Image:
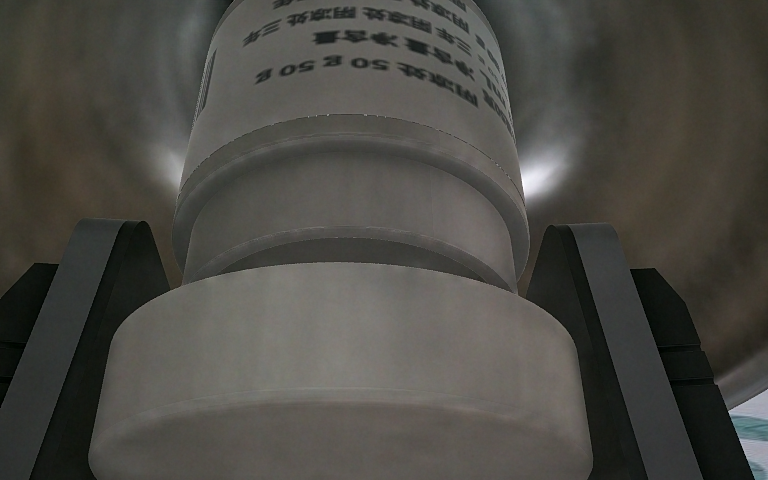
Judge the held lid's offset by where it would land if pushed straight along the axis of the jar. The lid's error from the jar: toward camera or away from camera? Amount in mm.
Toward camera, 6.1 mm.

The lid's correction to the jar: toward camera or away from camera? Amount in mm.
Away from camera, 6.1 mm.

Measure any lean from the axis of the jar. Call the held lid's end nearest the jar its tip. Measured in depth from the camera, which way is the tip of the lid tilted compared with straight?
Toward the camera

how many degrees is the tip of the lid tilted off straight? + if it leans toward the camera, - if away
+6°
